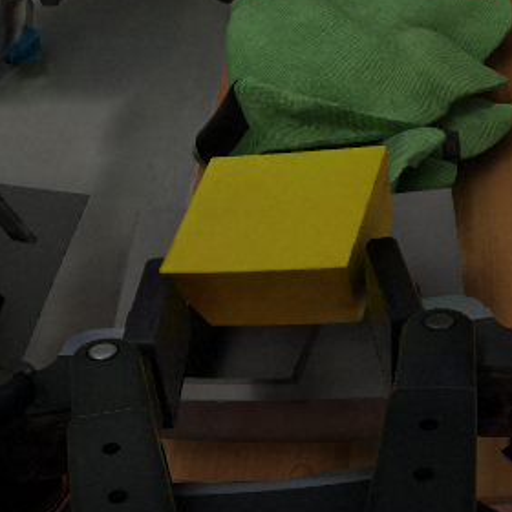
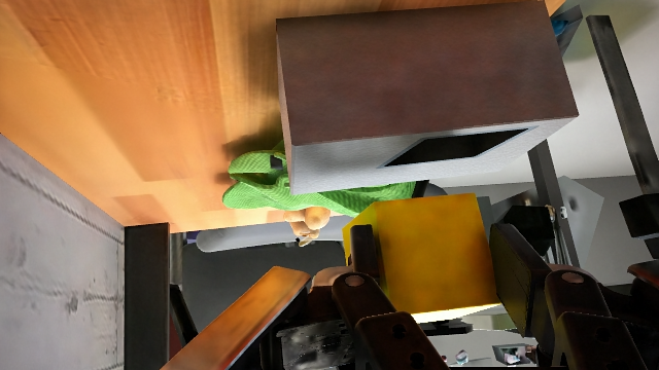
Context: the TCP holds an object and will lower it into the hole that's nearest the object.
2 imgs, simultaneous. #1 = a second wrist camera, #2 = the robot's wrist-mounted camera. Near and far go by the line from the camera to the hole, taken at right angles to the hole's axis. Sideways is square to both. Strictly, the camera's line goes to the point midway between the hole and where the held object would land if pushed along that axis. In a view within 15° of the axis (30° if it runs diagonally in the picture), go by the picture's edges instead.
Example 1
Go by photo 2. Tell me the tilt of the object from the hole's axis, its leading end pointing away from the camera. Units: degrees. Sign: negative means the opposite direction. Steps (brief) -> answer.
If it were straight, the object would be seen about 80° from end-on
It's seen about 71° from end-on
Its tail end leans 80 - 71 = 9° toward the camera, so its leading end points away from the camera
Answer: 9
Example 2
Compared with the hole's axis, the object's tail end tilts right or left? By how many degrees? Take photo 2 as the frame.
1° right
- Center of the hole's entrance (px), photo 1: [240, 332]
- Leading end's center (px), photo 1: [302, 274]
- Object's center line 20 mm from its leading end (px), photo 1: [289, 247]
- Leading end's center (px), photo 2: [404, 211]
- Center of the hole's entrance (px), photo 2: [452, 148]
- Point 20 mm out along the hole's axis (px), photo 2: [463, 197]
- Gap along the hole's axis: 21.4 mm
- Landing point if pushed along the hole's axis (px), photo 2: [395, 160]
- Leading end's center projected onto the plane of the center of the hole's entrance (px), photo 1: [316, 308]
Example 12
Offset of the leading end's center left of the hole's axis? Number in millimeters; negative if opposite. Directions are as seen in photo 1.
-22.3
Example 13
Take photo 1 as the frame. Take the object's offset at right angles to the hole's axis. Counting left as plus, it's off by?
-22.3 mm
